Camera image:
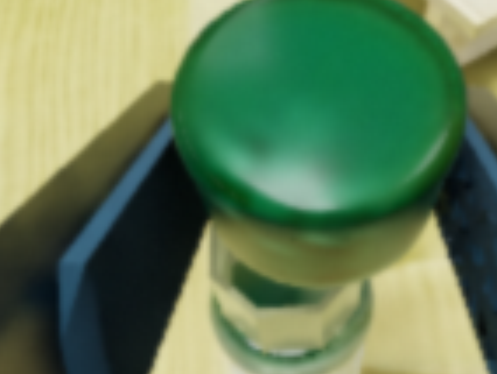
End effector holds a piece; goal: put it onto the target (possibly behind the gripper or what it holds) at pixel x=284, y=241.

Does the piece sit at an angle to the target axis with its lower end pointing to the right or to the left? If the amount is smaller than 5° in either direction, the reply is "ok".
ok
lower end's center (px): (320, 178)
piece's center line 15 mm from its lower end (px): (319, 123)
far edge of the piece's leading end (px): (313, 86)
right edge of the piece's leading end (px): (433, 172)
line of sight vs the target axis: 27°
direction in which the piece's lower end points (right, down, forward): [0.00, 0.47, 0.88]
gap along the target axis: 19.9 mm
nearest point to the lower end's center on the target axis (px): (278, 181)
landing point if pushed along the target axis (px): (319, 239)
